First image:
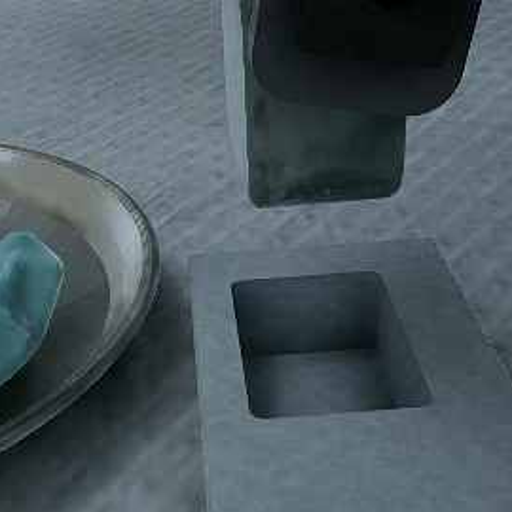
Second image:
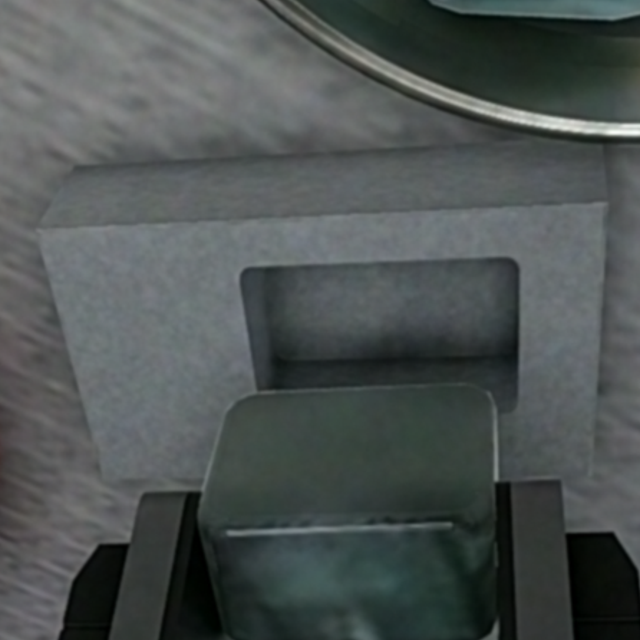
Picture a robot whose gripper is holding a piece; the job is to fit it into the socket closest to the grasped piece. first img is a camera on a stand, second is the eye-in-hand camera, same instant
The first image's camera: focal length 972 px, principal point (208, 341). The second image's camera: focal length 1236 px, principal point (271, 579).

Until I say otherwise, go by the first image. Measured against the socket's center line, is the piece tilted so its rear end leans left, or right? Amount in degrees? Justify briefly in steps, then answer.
Leading end at (307, 165)
10 mm back along its center line: (307, 90)
If it were straight, that would be at (307, 90)
The difference has a component of 0.6 px left
At about 8.0 px/mm, that's 0.6 / 8.0 = 0.1 mm
Its rear end leans asin(0.1 / 10) = 1° that way, so its leading end points right
=> Left, 1°

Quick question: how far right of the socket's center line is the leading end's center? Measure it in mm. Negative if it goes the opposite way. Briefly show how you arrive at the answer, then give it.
Leading end at (307, 165), socket at (321, 336)
Gap along the axis ≈ 26.6 mm
Pushed straight in, it lands at (307, 335)
Its miss has a component of 14.9 px left
Scale that way ≈ 6.89 px/mm
Offset = 14.9 / 6.89 = 2.2 mm
=> -2.2

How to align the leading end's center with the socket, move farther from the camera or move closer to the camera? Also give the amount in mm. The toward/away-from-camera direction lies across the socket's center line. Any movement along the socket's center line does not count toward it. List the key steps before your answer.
The first image: leading end at (307, 165), socket at (321, 336)
The second image: leading end at (366, 447), socket at (381, 342)
Let g be the gap along the axis, d the offset away from the first image's camera, and s the offset to the right in the first image
s ≈ -2.2 mm
In the first image it looks 22.5 mm out along the axis: 0.84 g + 0.54 d = 22.5
In the second image it looks 0.2 mm across the axis (right is positive): 1.0 d + 0.05 s = 0.2
Solving: g = 26.6 mm, d = 0.3 mm
=> Closer, 0.3 mm
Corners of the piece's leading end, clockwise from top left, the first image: (227, 132), (354, 122), (403, 204), (250, 217)
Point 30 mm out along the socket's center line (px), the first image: (324, 141)
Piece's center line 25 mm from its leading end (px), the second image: (346, 589)
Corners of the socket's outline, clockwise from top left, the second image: (237, 267), (519, 256), (518, 413), (260, 417)
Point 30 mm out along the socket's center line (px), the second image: (359, 478)
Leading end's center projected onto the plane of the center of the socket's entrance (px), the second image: (385, 329)

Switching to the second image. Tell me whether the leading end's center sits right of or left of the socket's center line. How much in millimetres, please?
Right, 0.2 mm

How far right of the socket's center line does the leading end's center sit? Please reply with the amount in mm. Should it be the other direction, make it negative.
0.2
